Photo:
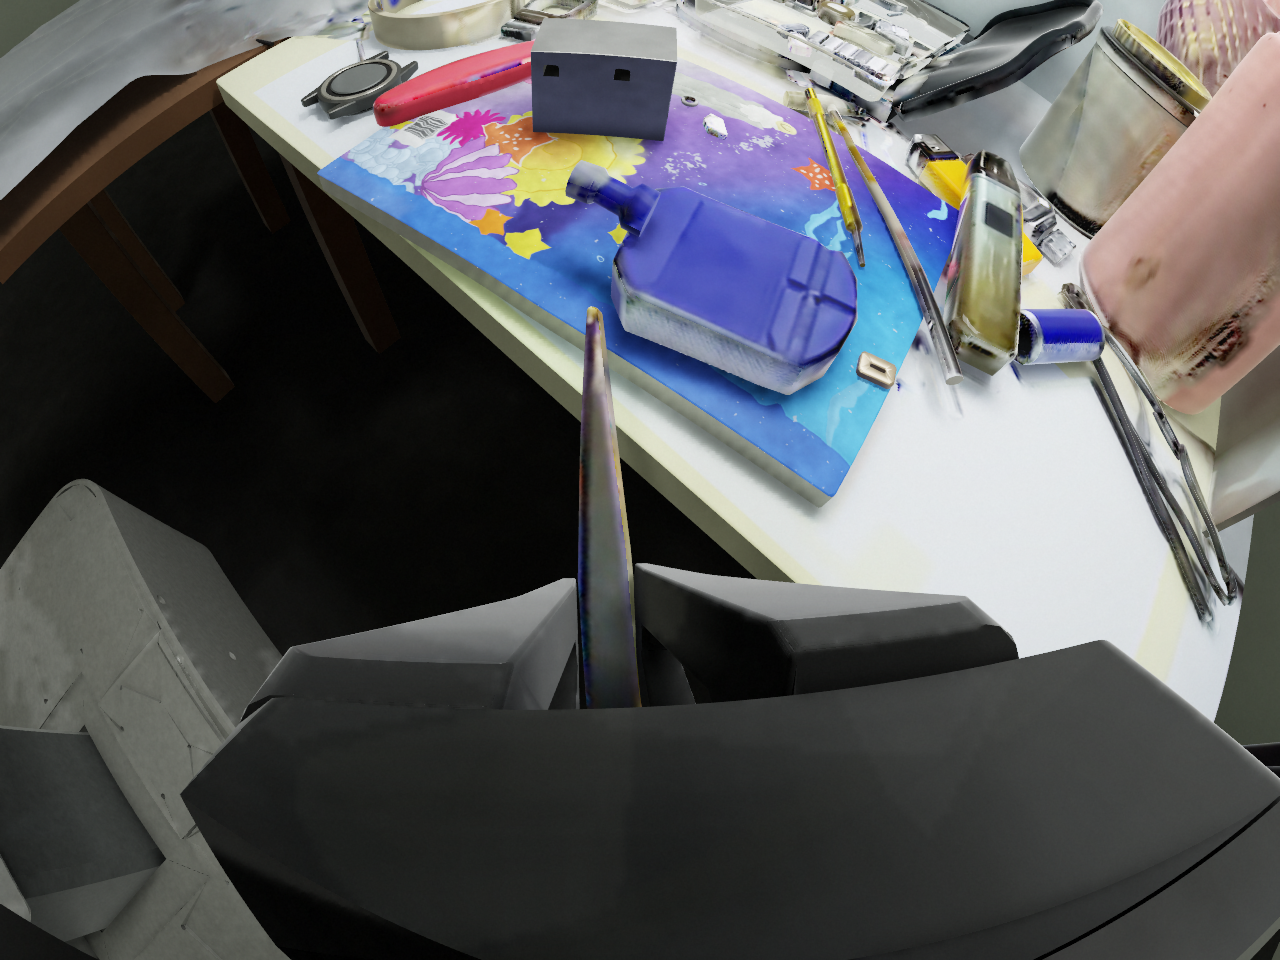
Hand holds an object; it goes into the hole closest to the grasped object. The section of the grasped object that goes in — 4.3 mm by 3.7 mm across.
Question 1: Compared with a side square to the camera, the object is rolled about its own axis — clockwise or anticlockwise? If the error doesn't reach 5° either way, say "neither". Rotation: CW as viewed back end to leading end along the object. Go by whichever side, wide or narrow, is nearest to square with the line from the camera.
Anticlockwise
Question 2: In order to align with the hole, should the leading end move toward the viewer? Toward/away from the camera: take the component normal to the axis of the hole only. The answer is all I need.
No
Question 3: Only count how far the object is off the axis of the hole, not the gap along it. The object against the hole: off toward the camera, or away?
toward the camera
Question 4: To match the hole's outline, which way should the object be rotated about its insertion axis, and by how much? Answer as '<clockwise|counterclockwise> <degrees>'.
clockwise 22.1
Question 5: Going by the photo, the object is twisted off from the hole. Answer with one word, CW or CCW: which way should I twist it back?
CW
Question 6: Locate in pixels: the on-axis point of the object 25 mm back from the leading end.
(599, 422)
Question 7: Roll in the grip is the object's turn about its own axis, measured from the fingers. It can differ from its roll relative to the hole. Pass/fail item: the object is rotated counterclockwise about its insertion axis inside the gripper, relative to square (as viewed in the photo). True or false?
True
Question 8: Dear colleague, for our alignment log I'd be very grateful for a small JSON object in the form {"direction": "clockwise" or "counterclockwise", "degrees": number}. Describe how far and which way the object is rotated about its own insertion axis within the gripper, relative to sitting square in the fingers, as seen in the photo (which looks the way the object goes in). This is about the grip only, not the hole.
{"direction": "counterclockwise", "degrees": 21.3}
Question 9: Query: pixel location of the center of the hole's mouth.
(622, 74)
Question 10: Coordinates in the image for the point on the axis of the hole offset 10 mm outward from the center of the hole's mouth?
(620, 88)
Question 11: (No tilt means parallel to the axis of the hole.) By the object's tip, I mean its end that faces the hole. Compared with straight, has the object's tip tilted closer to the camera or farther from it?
Closer to the camera.
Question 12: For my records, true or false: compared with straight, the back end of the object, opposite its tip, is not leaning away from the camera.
False
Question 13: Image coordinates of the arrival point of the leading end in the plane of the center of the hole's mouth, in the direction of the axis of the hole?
(622, 58)
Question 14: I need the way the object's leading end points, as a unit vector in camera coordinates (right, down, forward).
[-0.06, -0.99, 0.13]
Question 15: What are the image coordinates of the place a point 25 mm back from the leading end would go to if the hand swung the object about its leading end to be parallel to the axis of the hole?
(584, 411)
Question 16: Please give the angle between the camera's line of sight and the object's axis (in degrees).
65.6°
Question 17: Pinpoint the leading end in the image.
(593, 307)
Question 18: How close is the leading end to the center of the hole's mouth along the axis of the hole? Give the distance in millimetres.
111.1 mm
